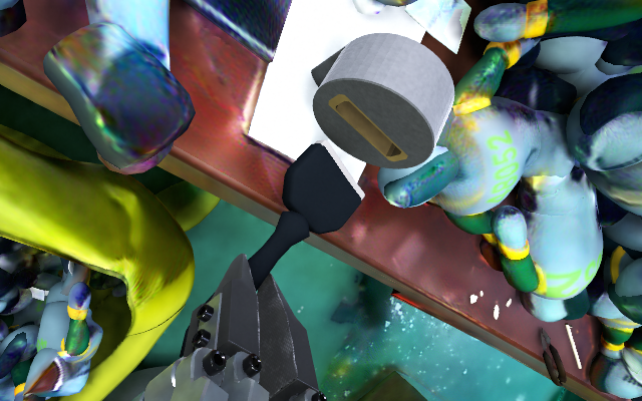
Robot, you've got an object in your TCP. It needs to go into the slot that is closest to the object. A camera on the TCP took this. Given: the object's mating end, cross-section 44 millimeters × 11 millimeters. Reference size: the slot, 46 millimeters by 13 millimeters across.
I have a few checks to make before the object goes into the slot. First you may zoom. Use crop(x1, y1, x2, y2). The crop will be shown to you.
crop(120, 1, 520, 401)
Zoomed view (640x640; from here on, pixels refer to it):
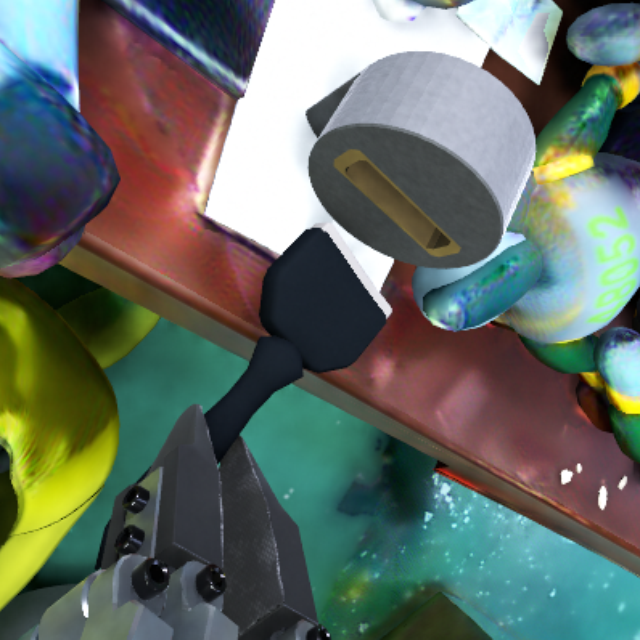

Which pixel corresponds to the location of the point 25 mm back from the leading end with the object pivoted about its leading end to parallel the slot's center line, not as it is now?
(324, 328)

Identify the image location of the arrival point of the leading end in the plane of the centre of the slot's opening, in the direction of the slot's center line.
(387, 211)

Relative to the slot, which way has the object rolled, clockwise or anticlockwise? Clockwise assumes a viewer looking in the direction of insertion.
Clockwise

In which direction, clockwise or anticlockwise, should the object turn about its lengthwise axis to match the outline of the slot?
Anticlockwise

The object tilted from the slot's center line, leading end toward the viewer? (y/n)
No

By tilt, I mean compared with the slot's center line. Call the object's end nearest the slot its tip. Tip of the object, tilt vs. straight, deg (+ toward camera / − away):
-1.7°

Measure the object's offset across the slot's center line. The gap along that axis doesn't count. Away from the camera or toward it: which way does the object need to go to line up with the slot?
toward

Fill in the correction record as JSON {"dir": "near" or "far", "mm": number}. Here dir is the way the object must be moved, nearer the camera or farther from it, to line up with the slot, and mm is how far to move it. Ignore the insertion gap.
{"dir": "near", "mm": 5}

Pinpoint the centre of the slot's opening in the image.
(398, 207)

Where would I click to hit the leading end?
(356, 268)

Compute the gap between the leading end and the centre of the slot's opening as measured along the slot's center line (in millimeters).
26

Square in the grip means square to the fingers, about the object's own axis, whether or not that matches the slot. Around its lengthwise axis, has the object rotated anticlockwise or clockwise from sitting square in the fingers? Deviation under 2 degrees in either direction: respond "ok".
ok

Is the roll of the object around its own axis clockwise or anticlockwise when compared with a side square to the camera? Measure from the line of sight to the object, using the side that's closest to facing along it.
Clockwise

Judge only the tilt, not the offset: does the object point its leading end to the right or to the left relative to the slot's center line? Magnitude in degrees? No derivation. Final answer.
11.8 degrees right

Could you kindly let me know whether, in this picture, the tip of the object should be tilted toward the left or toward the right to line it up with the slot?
The tip should be tilted toward the left.

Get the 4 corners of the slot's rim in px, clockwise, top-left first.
(341, 170), (363, 157), (453, 244), (428, 250)
